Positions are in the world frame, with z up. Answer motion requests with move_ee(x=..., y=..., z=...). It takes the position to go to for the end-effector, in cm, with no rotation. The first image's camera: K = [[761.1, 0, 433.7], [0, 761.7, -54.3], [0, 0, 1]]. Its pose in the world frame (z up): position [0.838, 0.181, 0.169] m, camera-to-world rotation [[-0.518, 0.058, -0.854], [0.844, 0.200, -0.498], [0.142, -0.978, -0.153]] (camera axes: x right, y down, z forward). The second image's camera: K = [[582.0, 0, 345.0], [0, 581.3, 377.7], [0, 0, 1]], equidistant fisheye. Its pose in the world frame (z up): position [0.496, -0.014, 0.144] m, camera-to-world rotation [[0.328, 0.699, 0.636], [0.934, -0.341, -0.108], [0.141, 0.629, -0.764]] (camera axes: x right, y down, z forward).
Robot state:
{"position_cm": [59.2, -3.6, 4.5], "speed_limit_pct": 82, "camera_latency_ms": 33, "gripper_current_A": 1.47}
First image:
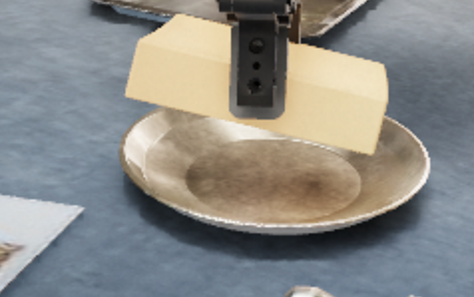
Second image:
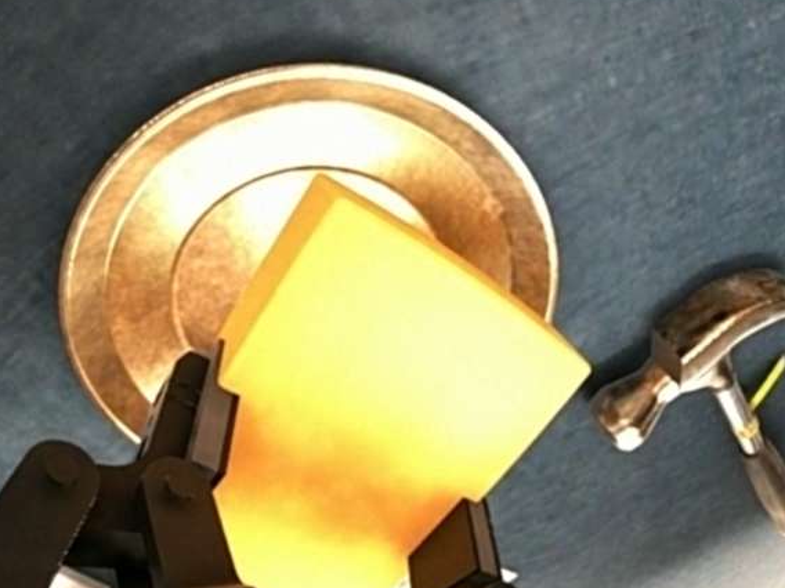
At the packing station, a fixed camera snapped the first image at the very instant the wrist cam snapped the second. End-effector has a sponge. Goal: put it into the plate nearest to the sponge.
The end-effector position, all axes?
[59.2, -3.6, 4.5]
